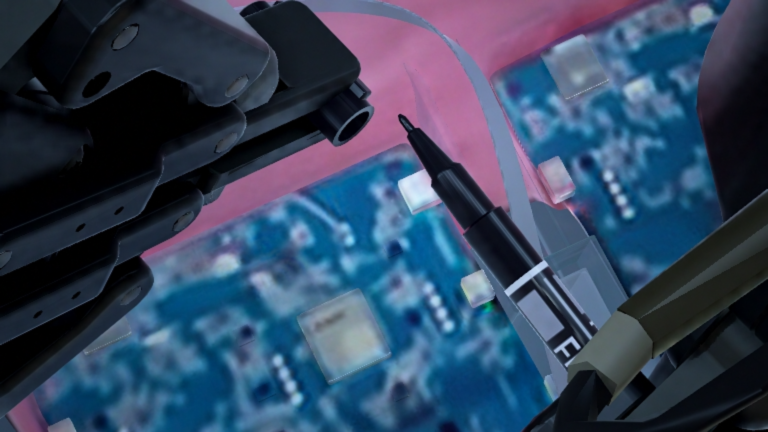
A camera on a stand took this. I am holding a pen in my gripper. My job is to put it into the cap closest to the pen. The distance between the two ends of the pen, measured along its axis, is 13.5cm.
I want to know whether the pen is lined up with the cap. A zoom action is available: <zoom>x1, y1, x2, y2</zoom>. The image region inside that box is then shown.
<zoom>290, 0, 510, 220</zoom>
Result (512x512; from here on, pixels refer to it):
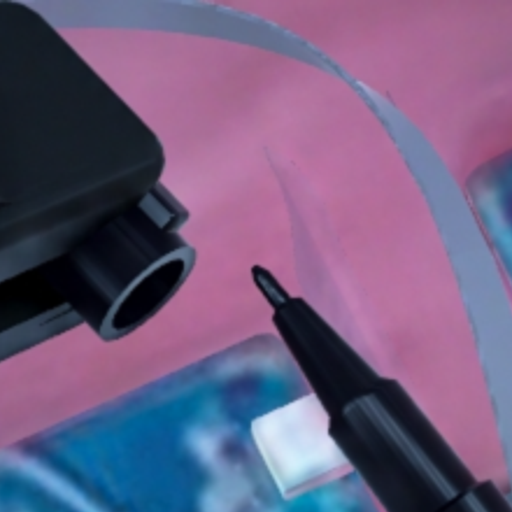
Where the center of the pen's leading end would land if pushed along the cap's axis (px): (221, 233)

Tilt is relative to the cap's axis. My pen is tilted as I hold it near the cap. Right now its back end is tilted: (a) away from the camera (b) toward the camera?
a
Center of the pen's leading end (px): (253, 266)

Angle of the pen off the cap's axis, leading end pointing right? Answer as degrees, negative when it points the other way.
+6

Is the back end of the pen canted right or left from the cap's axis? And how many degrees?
Left, 6°
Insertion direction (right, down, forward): [-0.66, -0.70, 0.27]
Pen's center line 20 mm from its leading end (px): (398, 453)
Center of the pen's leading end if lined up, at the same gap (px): (179, 327)
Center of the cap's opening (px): (147, 293)
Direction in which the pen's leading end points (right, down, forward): [-0.61, -0.79, 0.10]
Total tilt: 12°
